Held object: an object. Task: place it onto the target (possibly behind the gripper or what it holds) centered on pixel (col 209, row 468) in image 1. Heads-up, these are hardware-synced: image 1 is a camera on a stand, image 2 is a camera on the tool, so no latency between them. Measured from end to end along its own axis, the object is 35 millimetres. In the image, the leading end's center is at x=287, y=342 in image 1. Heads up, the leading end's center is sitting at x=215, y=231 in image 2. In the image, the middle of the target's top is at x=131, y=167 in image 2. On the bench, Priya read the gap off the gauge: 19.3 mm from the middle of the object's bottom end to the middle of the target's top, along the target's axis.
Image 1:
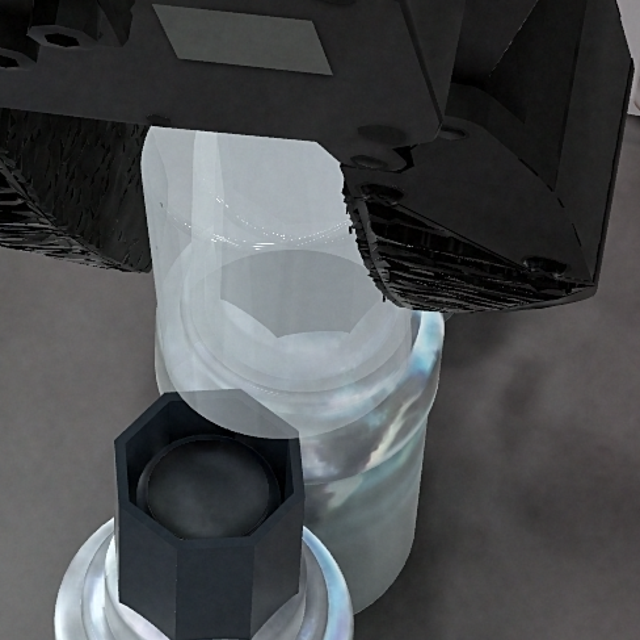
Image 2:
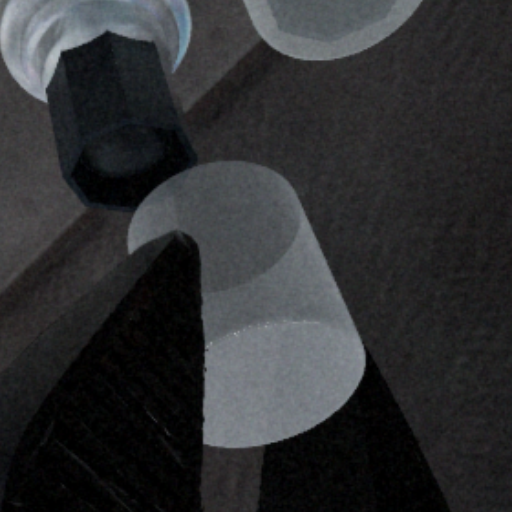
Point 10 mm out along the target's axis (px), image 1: x=210, y=425
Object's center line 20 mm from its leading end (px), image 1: x=277, y=235
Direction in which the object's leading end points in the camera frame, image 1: [0.08, 0.62, 0.78]
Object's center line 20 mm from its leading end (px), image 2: x=242, y=314
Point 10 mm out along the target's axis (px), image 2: x=141, y=207
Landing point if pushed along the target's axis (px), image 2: x=190, y=154
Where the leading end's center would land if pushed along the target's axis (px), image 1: x=282, y=426
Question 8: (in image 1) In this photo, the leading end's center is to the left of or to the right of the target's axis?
Right
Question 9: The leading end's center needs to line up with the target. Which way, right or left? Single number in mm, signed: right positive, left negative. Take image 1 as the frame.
-9.2
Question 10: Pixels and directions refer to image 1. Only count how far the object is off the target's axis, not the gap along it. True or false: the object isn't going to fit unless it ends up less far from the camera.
True
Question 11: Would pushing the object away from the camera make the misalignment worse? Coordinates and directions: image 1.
Yes
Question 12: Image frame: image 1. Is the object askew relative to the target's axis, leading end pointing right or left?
Right
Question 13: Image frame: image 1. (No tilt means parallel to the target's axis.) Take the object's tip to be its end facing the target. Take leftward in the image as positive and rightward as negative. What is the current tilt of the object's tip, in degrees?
-5°
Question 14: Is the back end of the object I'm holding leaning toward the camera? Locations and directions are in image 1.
No.
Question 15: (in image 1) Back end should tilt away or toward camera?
toward
